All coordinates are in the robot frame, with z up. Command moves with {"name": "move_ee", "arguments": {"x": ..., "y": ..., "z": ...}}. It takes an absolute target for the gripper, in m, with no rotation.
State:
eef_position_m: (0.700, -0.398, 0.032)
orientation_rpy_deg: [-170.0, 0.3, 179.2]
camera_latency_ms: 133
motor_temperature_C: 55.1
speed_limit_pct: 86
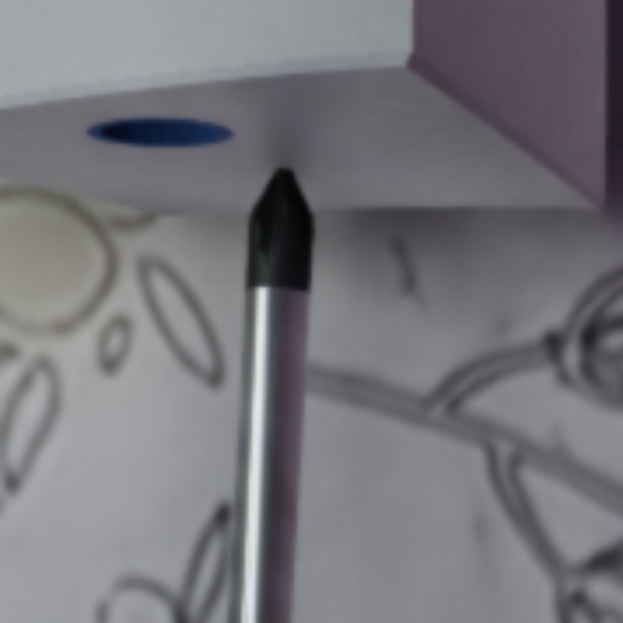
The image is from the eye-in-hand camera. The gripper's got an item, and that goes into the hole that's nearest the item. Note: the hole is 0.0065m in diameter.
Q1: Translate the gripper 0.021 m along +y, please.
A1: {"name": "move_ee", "arguments": {"x": 0.700, "y": -0.377, "z": 0.032}}
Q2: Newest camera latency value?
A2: 133 ms
